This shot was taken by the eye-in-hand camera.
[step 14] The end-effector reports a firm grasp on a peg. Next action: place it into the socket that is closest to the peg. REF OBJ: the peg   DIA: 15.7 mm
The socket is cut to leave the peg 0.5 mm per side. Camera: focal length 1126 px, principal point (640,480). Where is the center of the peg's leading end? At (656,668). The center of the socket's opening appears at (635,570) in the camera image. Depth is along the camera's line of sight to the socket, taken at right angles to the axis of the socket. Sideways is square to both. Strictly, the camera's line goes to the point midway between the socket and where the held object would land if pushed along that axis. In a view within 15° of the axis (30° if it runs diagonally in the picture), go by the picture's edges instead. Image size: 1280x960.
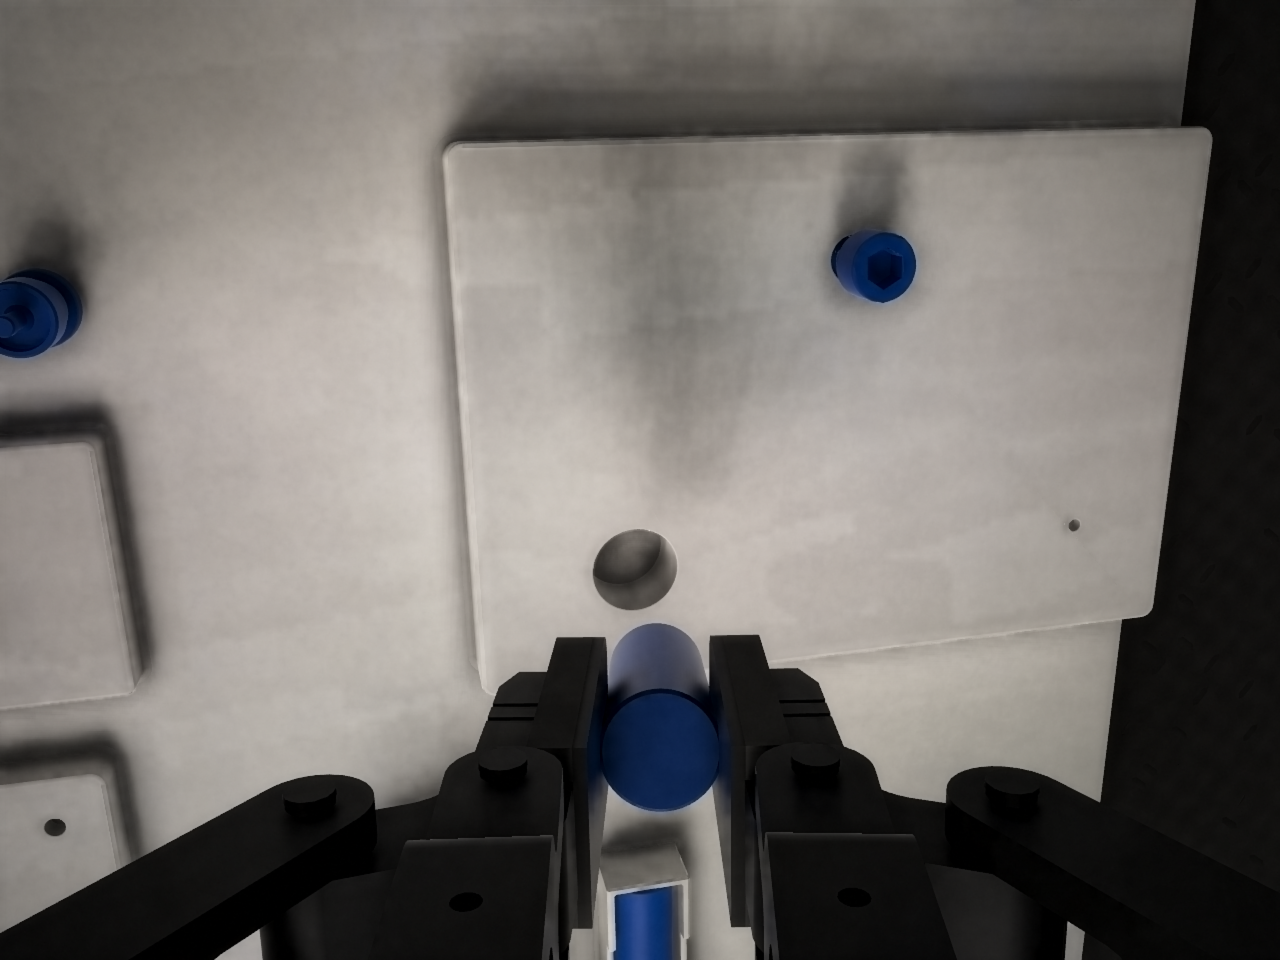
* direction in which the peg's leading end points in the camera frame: [0.00, -0.04, 1.00]
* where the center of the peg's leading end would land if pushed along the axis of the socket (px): (616,592)
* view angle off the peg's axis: 12°
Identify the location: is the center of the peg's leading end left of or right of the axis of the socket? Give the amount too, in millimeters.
5 mm left
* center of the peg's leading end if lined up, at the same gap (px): (678,642)
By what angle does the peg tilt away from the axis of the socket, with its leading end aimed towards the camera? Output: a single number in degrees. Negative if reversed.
-19
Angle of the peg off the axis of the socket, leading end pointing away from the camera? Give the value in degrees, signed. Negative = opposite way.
19
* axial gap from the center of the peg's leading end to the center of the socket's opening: 34 mm
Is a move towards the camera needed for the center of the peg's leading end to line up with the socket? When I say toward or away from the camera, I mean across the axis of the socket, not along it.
yes
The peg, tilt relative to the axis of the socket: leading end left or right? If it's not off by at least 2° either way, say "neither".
right
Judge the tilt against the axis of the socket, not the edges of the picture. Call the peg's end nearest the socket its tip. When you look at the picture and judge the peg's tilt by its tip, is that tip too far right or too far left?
The tip is too far right.
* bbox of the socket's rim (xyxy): [593, 529, 676, 609]
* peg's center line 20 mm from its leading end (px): (657,696)
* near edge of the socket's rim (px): (616,535)
